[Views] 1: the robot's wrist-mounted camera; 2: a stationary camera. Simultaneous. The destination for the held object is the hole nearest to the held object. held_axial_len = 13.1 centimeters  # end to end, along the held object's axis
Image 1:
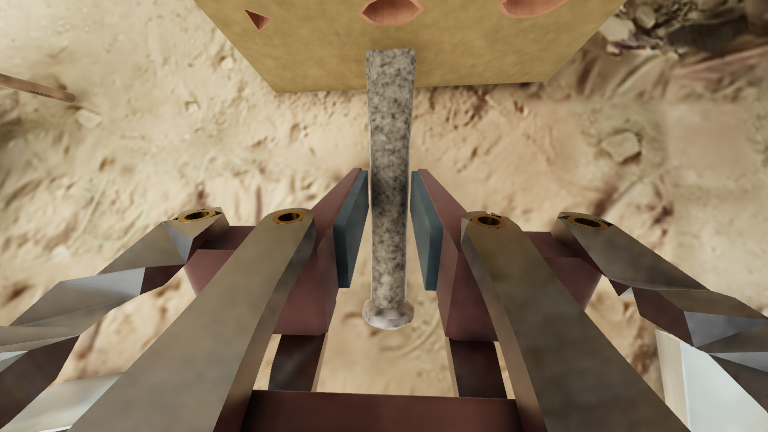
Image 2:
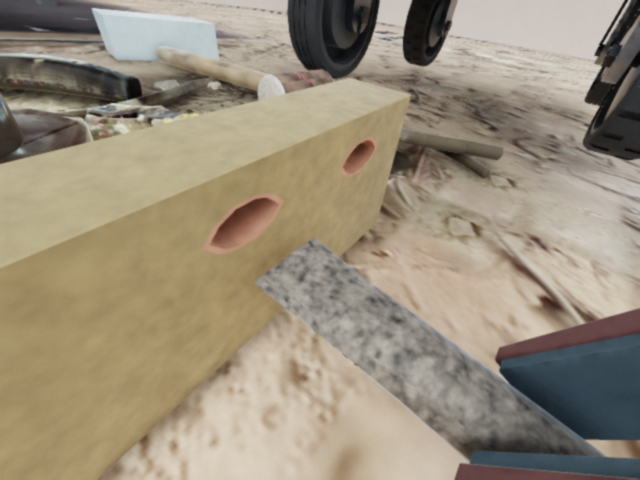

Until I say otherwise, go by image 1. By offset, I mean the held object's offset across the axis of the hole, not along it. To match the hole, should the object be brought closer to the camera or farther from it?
Closer
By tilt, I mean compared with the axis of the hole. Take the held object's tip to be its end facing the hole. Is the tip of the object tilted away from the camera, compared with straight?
No
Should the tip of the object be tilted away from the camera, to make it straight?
Yes
